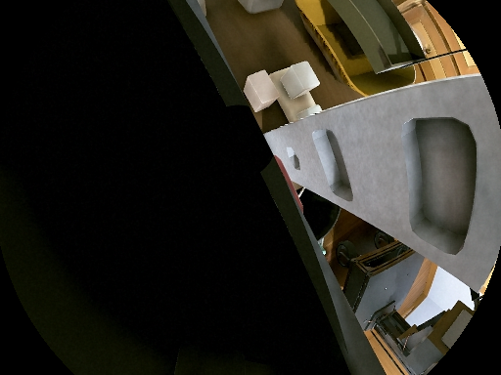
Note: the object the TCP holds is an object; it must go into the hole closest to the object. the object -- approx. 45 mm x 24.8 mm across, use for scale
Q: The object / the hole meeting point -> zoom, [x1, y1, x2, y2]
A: [220, 110, 360, 250]
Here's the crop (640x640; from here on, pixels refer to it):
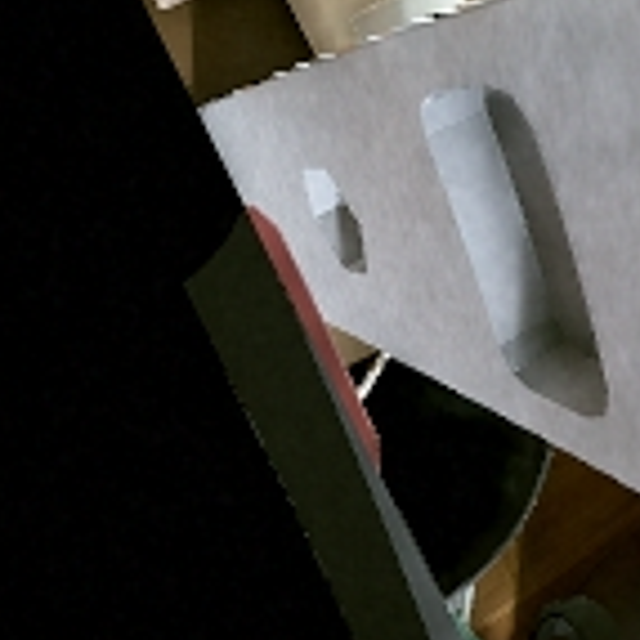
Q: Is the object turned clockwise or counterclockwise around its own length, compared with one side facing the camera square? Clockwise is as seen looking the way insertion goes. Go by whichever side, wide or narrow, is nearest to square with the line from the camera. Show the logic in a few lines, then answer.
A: Across its leading end, its midline runs from [256, 204] to [371, 448]
Square to the camera, that would run from [250, 209] to [381, 453]
So it's rolled about 14° clockwise
So: Clockwise
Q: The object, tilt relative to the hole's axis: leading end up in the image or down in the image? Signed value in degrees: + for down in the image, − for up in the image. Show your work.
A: Leading end at [317, 331]
10 mm back along its center line: [257, 363]
If it were straight, that would be at [256, 361]
The difference has a component of 2.0 px down in the image
At about 7.03 px/mm, that's 2.0 / 7.03 = 0.3 mm
Its tail end leans asin(0.3 / 10) = 2° that way, so its leading end points up in the image
So: -2
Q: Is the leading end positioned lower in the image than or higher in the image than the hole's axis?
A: Higher
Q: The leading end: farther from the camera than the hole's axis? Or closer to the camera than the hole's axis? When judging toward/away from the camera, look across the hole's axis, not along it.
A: Farther
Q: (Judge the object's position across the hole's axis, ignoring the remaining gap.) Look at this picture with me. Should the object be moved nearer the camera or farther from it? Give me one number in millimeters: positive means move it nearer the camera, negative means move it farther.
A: +10.5 mm
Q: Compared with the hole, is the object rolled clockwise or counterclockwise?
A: Counterclockwise
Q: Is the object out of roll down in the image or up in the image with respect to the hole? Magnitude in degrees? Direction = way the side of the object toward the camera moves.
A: Up, 5°
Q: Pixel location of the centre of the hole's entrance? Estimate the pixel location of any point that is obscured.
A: [515, 254]
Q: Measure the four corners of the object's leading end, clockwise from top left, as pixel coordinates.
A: [241, 207], [273, 201], [396, 466], [349, 433]
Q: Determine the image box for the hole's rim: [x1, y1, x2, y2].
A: [420, 85, 606, 418]
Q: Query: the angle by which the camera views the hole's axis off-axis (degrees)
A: 62°
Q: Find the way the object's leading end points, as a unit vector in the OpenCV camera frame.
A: [0.88, -0.47, 0.01]
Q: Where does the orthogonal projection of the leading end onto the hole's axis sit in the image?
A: [344, 344]
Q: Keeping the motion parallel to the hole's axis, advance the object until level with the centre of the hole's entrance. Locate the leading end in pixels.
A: [476, 249]
